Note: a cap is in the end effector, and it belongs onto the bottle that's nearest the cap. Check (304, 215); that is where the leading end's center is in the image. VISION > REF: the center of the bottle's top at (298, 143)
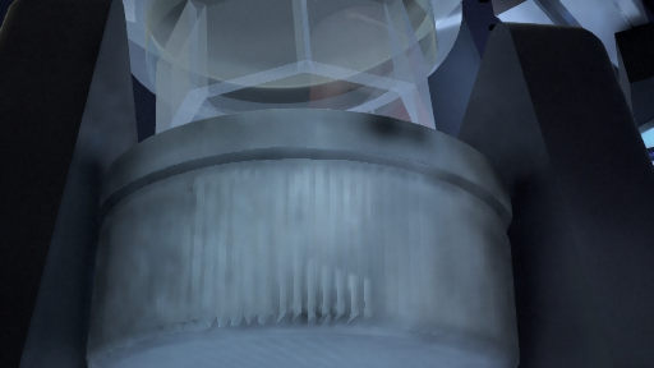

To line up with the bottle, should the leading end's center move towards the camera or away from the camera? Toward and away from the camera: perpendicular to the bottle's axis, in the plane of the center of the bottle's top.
away
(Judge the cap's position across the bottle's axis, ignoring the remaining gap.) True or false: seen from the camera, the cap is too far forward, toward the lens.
True
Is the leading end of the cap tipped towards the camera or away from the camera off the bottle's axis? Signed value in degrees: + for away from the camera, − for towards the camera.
1
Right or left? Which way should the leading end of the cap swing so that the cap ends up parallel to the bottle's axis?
left
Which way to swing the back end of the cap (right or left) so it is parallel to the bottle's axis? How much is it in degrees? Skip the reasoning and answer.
4 degrees right
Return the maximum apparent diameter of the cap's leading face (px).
415
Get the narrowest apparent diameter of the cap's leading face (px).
179
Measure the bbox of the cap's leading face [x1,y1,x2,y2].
[96, 105, 511, 284]
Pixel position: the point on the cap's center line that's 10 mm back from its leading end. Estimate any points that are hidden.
(303, 355)
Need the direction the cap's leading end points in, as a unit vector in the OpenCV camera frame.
[-0.01, -0.89, 0.46]
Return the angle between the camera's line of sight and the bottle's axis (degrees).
61
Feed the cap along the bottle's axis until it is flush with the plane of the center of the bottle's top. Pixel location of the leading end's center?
(296, 103)
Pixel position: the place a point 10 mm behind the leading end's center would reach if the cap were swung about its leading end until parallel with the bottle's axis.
(315, 355)
